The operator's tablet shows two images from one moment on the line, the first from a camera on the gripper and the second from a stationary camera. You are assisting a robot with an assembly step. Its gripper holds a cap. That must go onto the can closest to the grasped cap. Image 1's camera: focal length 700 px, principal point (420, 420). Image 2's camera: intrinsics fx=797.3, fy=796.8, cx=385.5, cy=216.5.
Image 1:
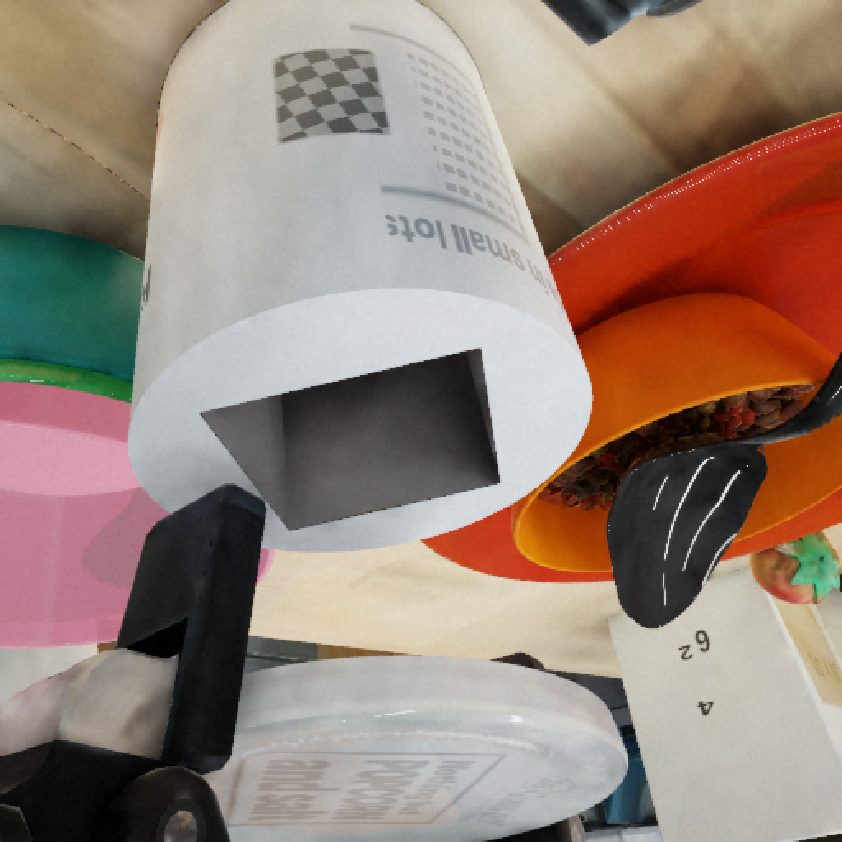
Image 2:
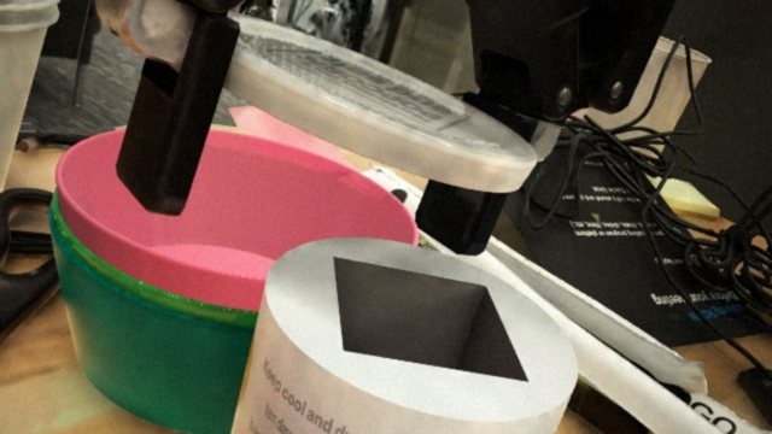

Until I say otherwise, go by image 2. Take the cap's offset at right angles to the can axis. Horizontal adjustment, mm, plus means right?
27.3 mm

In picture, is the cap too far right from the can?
No

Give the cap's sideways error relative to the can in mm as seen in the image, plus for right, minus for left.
-27.3 mm

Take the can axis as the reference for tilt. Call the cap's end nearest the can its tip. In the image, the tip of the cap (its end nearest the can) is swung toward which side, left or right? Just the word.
left

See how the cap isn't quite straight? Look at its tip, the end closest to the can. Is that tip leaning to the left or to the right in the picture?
Left

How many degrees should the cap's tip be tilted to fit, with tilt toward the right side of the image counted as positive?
6.2°

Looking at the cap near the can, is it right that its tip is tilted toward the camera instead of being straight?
Yes

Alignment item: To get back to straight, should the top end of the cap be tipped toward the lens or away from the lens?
The top end should be tipped 5.9° toward the lens.

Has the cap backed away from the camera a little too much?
Yes

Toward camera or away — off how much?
3.9 mm away from the camera.
